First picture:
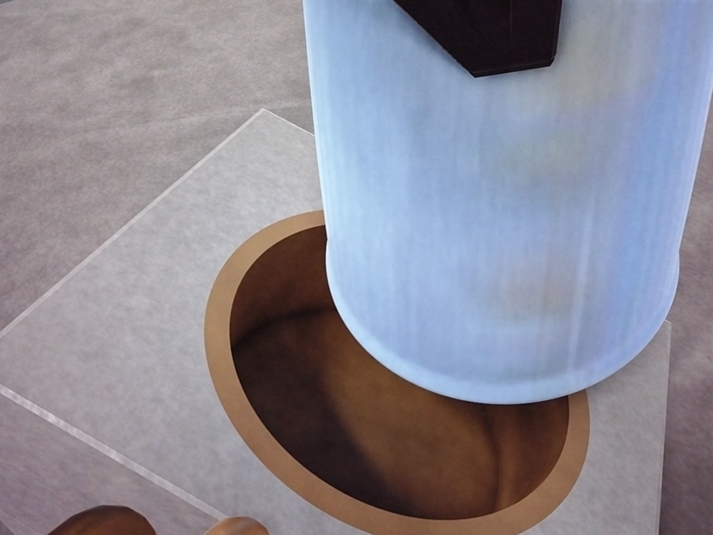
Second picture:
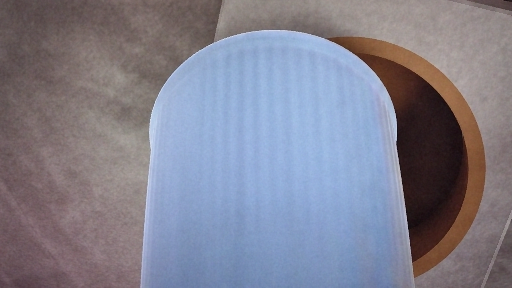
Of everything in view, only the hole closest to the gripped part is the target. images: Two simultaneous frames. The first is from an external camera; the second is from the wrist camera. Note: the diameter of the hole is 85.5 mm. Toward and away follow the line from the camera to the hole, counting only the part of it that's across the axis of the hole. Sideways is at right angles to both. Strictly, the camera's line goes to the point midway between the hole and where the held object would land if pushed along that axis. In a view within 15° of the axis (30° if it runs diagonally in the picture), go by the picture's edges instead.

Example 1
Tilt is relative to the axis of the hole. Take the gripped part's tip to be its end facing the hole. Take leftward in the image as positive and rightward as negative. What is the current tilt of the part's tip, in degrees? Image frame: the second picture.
15°
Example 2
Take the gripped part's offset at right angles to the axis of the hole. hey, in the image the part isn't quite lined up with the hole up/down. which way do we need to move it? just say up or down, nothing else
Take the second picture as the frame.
down
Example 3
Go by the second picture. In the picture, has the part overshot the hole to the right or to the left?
It has overshot to the left.
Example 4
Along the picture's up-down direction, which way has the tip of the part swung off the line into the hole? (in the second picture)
Upward
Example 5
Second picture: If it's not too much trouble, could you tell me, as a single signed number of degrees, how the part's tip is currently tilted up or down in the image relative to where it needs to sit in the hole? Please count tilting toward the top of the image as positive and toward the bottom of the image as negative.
+23°
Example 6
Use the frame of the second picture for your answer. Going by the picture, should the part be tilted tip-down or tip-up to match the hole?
tip-down
